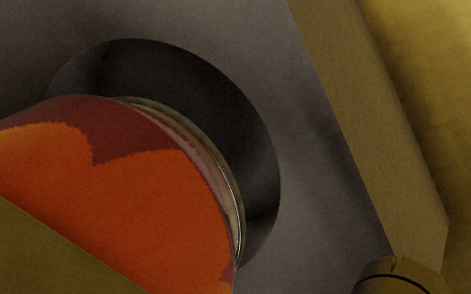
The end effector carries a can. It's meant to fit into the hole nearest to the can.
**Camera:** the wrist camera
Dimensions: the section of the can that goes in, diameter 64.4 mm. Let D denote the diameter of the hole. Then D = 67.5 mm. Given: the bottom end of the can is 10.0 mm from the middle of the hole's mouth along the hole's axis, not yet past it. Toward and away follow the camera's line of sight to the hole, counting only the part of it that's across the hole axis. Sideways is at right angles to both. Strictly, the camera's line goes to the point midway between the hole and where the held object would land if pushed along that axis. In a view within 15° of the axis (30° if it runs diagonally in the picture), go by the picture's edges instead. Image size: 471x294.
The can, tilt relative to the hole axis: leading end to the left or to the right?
right
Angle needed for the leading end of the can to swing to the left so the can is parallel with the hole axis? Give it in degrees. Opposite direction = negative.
8
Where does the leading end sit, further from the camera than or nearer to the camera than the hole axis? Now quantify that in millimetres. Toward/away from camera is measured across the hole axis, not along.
1 mm further
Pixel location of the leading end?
(146, 201)
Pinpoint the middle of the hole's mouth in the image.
(149, 166)
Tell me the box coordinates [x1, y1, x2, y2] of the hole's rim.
[37, 39, 280, 283]
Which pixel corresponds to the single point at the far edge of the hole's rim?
(82, 237)
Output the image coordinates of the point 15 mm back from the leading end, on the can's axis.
(109, 228)
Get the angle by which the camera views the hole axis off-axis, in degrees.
37
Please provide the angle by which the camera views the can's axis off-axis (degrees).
43
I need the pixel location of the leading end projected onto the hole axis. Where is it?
(132, 184)
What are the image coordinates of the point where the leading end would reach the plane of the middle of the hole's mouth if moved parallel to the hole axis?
(163, 183)
